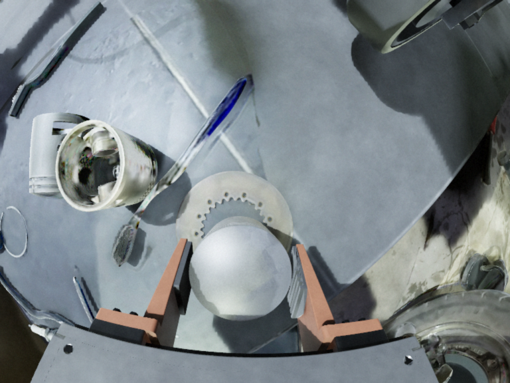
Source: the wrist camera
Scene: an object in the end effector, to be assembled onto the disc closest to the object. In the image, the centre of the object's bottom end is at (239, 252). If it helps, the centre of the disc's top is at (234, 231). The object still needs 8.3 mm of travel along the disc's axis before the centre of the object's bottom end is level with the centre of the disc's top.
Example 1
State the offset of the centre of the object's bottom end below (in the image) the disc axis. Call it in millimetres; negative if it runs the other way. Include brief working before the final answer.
Leading end at (239, 252), disc at (234, 231)
Gap along the axis ≈ 8.3 mm
Pushed straight on, it lands at (239, 249)
Its miss has a component of 18.3 px toward the bottom of the picture
Scale that way ≈ 1.2 px/mm
Offset = 18.3 / 1.2 = 15.3 mm
So: +15.3
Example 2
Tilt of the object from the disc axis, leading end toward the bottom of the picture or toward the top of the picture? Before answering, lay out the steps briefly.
Leading end at (239, 252)
50 mm back along its center line: (240, 270)
If it were straight, that would be at (239, 274)
The difference has a component of 3.6 px toward the top of the picture
At about 1.58 px/mm, that's 3.6 / 1.58 = 2.3 mm
Its rear end leans asin(2.3 / 50) = 3° that way, so its leading end points toward the bottom of the picture
So: Down
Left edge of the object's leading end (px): (203, 251)
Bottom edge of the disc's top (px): (235, 286)
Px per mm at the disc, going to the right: 1.2
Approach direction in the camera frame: [-0.06, -0.02, 1.00]
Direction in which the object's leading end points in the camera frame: [-0.07, 0.03, 1.00]
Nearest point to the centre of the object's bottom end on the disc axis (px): (233, 233)
